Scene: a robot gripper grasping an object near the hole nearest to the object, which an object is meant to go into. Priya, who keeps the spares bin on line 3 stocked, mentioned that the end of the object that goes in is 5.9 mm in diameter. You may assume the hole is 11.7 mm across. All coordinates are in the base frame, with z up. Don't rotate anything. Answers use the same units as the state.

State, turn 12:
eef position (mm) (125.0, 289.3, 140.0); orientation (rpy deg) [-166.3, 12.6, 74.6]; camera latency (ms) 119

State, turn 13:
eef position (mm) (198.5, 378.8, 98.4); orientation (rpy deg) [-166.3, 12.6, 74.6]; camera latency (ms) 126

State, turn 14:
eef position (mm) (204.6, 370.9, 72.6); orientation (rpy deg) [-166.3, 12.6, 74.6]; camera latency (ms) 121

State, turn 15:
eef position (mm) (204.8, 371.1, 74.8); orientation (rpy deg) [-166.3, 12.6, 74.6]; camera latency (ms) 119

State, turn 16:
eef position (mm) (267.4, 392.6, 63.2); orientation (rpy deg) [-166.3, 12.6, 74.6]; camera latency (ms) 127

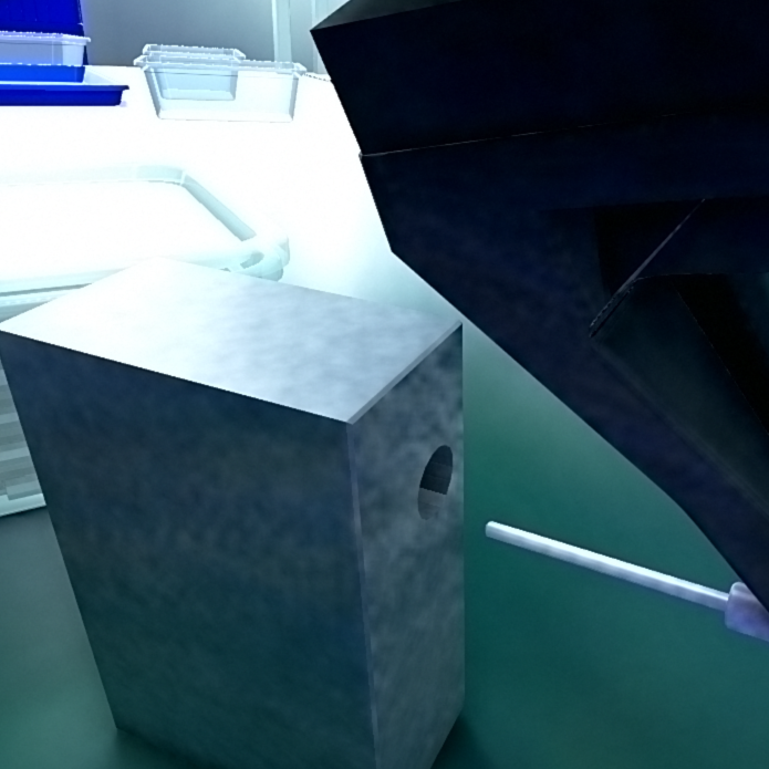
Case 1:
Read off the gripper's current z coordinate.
63.2 mm
